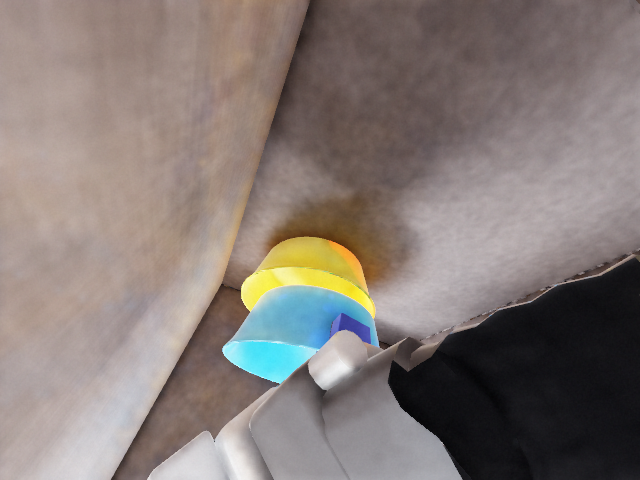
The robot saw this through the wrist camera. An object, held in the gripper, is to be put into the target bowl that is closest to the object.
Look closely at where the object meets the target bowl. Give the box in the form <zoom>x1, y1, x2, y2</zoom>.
<zoom>170, 110, 470, 410</zoom>
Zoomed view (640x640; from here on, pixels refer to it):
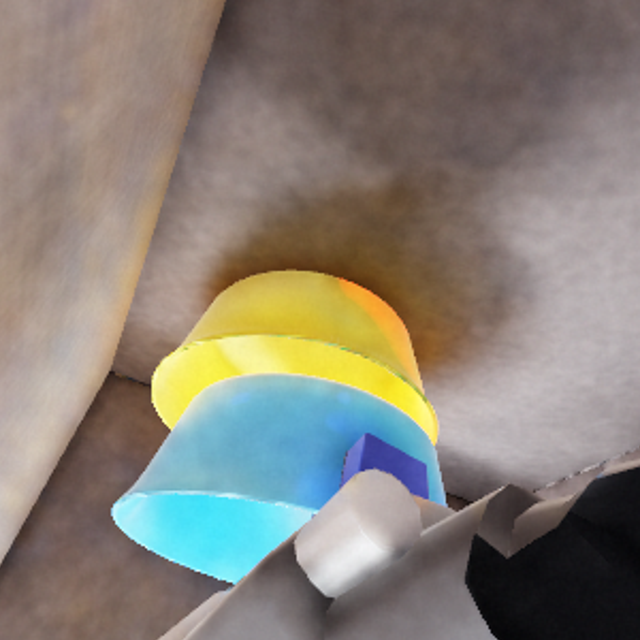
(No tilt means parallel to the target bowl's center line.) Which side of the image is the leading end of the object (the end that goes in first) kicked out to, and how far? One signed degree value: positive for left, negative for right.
-3°
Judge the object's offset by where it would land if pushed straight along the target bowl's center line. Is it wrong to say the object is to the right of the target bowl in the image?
No
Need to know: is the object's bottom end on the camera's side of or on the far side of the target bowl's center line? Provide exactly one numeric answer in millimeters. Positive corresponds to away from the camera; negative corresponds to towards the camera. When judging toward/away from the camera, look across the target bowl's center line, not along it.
-4.9
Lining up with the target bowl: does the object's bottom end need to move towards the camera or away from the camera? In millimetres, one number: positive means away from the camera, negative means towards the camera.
4.9
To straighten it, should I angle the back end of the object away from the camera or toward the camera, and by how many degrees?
Toward the camera, 4 degrees
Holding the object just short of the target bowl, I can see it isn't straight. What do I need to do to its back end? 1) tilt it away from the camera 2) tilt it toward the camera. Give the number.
2
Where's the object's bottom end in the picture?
(310, 435)
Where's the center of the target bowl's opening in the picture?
(291, 423)
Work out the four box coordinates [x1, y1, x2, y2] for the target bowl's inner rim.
[156, 335, 431, 484]
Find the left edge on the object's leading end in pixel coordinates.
(197, 410)
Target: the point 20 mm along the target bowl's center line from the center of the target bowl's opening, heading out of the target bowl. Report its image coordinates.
(282, 471)
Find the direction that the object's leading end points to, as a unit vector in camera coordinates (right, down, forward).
[0.18, -0.71, 0.68]
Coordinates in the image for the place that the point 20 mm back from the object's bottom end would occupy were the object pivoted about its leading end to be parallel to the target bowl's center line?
(303, 485)
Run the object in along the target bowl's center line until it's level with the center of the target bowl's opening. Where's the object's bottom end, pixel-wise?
(312, 421)
